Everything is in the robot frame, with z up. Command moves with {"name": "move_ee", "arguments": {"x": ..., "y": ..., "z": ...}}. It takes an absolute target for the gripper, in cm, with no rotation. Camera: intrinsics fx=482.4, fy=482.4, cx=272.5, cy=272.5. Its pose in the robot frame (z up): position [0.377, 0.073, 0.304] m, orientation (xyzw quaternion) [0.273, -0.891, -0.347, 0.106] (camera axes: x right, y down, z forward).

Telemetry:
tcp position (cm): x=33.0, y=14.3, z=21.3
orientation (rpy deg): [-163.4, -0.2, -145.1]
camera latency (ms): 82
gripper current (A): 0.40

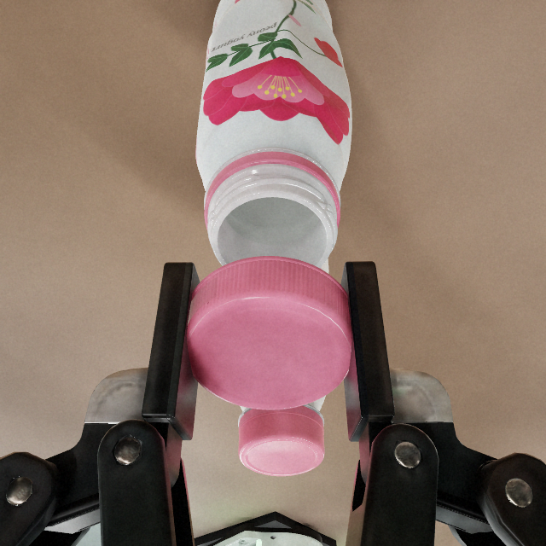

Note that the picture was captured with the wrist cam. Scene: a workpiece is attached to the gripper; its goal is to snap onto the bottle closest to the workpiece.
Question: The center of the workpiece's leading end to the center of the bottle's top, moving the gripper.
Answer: {"name": "move_ee", "arguments": {"x": 33.2, "y": 14.0, "z": 18.6}}
